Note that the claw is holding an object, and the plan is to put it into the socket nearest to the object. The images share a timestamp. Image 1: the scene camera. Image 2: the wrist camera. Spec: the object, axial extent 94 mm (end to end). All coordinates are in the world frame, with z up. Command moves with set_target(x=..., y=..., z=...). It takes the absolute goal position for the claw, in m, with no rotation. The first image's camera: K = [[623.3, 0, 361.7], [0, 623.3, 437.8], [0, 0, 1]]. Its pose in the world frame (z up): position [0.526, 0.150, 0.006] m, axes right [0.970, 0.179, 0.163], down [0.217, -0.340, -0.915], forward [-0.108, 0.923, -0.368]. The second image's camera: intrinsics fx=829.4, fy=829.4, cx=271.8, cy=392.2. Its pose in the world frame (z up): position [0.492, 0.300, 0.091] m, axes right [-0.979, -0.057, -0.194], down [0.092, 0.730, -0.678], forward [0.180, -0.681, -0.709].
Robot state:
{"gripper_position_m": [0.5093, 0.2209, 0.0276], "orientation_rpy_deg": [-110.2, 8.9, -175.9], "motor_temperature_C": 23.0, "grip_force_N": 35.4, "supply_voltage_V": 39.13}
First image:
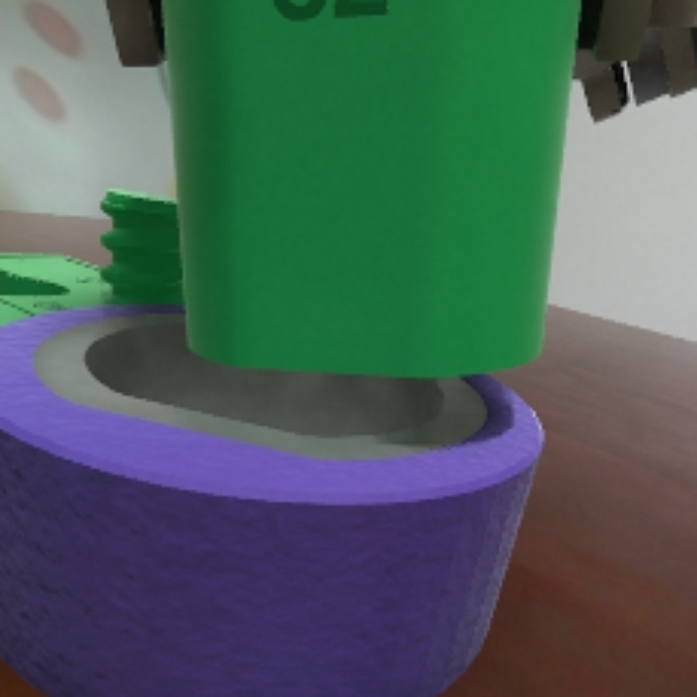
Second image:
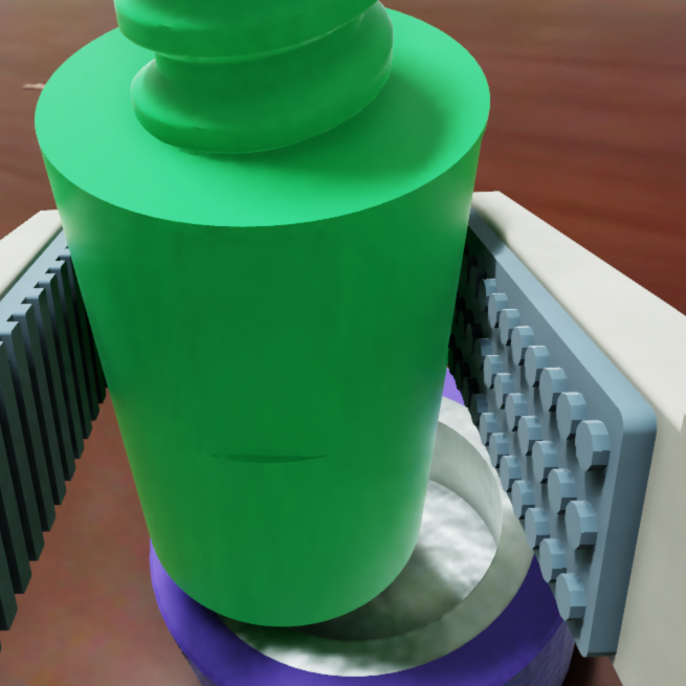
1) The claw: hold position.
set_target(x=0.5093, y=0.2209, z=0.0276)
